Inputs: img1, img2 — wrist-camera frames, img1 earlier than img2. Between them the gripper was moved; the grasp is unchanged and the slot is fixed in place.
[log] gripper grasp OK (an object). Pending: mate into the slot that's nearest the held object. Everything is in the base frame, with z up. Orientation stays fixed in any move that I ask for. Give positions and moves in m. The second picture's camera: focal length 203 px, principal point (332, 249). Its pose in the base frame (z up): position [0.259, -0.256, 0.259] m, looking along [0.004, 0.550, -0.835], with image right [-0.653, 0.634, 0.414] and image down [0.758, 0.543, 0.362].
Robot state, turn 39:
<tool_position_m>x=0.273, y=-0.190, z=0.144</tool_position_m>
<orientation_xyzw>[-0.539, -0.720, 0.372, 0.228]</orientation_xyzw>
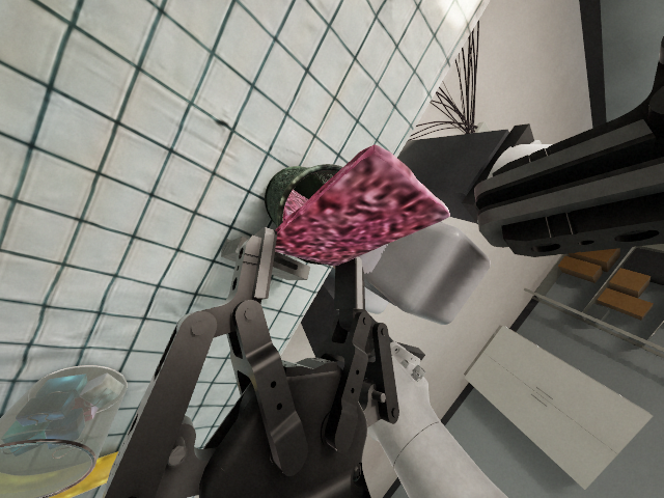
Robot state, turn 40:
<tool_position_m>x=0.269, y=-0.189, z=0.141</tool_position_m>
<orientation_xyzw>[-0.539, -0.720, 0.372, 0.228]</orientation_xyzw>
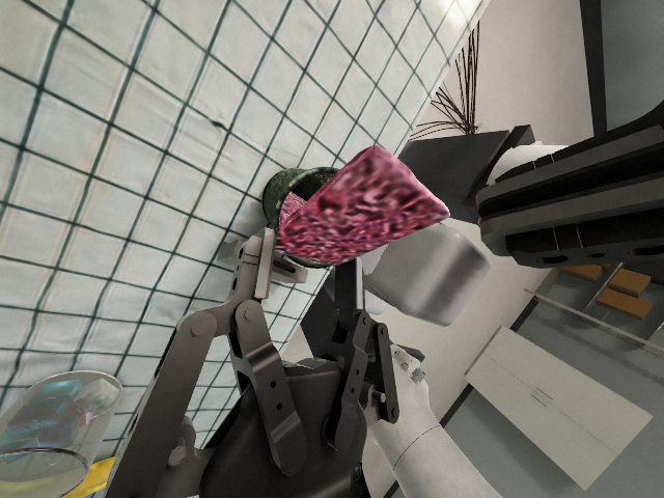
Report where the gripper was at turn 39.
x=0.273, y=-0.190, z=0.144

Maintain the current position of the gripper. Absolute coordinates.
x=0.269, y=-0.189, z=0.141
